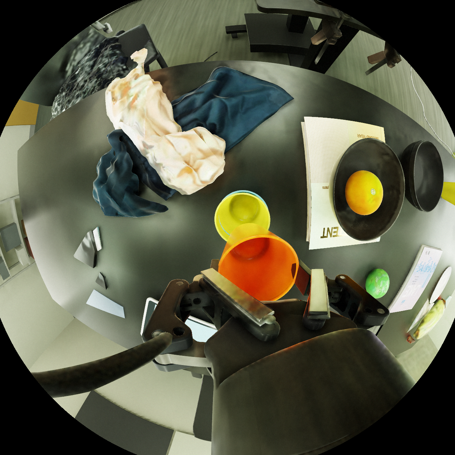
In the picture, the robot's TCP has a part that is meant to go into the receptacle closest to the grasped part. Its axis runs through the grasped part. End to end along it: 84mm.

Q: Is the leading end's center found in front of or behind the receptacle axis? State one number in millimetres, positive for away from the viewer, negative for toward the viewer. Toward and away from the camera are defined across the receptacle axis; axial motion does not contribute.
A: 26.0
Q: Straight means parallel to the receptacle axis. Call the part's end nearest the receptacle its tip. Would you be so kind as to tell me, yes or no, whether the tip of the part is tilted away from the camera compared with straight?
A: Yes
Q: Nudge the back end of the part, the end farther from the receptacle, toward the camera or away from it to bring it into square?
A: Away from it
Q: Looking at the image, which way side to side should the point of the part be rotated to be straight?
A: Right
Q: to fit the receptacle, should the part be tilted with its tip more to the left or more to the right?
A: right
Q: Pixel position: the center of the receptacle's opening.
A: (242, 220)
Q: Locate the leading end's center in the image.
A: (248, 242)
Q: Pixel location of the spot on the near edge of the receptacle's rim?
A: (244, 194)
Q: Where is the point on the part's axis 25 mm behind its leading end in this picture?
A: (250, 249)
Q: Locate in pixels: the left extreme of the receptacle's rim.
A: (215, 218)
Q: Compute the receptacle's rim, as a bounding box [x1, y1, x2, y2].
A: [215, 194, 268, 245]
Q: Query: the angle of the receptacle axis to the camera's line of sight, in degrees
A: 17
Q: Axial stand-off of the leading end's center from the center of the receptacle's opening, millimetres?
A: Can't tell exactly from this far: about 0 to 15 mm. A closer look would help.
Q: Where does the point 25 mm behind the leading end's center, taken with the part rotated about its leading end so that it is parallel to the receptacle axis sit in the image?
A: (248, 250)
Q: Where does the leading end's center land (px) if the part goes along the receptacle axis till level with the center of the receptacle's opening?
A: (248, 239)
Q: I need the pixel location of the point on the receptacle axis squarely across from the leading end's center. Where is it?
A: (241, 223)
